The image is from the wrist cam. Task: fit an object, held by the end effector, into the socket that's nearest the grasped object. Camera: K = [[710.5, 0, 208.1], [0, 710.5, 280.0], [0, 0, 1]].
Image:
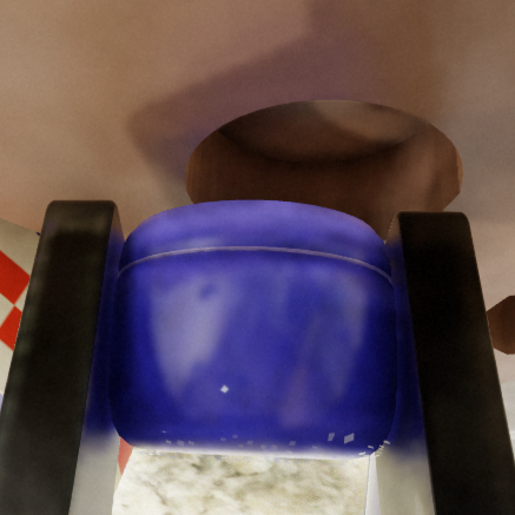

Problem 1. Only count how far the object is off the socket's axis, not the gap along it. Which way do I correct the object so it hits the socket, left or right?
right
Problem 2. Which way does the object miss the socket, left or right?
left
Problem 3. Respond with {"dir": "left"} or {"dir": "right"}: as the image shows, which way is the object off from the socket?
{"dir": "left"}
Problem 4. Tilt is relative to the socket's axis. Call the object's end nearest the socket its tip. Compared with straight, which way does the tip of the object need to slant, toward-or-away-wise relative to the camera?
Away from the camera
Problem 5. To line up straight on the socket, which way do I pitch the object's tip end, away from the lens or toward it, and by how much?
Away from the lens, 10°
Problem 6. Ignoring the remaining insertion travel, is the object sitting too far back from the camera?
No.
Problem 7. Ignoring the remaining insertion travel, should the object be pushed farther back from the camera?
Yes.
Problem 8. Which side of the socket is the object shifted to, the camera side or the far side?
The camera side, 1.9 mm.
